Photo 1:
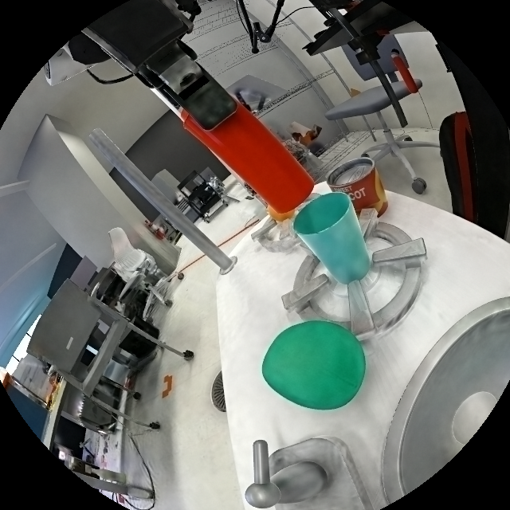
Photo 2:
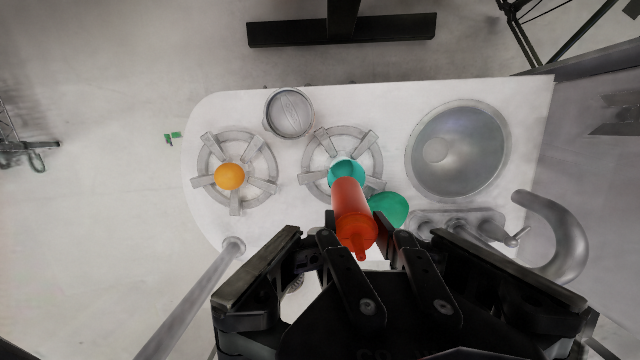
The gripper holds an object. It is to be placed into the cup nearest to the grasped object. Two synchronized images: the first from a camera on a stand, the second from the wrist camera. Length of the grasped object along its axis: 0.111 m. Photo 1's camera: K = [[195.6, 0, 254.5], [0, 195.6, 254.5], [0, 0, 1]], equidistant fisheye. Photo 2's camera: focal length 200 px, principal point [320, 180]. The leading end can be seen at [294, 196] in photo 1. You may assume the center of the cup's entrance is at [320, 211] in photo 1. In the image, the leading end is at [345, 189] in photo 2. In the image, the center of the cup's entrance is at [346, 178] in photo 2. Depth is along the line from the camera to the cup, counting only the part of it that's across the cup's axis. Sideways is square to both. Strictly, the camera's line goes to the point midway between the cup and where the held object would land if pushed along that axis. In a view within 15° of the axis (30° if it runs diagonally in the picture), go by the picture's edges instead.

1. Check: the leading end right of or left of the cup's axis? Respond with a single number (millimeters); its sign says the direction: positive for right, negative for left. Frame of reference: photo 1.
-9.6
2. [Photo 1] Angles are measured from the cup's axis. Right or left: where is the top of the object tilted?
left
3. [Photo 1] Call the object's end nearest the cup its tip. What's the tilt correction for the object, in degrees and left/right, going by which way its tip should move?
5.9° left
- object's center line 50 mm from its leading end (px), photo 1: [243, 143]
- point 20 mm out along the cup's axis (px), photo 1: [306, 189]
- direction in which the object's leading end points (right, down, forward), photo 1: [0.69, 0.58, 0.43]
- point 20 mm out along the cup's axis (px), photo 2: [348, 182]
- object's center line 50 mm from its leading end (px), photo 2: [350, 210]
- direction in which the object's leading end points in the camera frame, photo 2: [0.03, -0.34, 0.94]
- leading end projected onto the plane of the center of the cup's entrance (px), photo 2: [343, 185]
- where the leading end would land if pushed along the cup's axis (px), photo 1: [309, 217]
